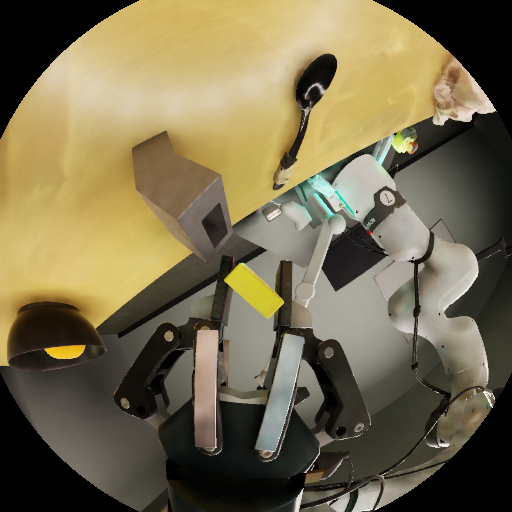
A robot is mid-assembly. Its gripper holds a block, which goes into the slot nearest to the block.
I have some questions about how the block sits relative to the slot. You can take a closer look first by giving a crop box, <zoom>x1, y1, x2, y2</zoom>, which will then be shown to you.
<zoom>110, 140, 290, 320</zoom>
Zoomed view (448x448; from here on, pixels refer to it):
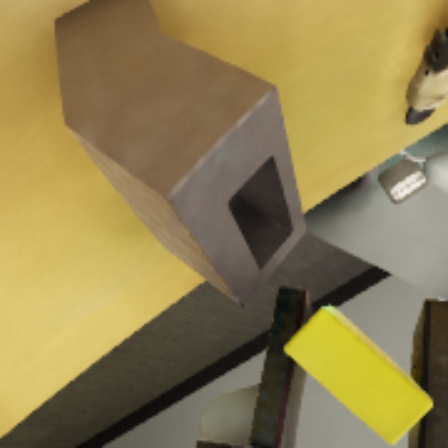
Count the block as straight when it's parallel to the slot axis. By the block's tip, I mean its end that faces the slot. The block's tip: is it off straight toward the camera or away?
Toward, by 8°.
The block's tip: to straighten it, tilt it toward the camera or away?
Away, by 8°.
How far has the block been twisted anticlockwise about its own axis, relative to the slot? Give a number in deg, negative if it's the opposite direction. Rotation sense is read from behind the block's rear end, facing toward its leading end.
14
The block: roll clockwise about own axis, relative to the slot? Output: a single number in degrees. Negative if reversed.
-14
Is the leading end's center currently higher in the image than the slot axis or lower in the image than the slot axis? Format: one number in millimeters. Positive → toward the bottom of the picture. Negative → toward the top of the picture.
13.4
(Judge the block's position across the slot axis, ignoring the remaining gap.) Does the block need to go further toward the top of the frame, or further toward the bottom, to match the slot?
Further toward the top
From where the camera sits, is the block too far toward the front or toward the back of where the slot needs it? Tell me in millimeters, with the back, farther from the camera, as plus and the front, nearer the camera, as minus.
+3.9 mm
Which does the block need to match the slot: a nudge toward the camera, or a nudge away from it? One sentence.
It needs a nudge toward the camera.
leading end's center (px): (310, 322)
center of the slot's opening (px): (265, 218)
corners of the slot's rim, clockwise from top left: (273, 152), (294, 230), (260, 271), (226, 203)
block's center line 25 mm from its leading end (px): (394, 399)
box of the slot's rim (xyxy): [226, 152, 294, 271]
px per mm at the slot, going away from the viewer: 1.9
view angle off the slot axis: 65°
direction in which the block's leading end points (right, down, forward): [-0.73, -0.68, 0.05]
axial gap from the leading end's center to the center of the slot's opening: 21.1 mm
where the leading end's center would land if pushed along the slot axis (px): (238, 271)
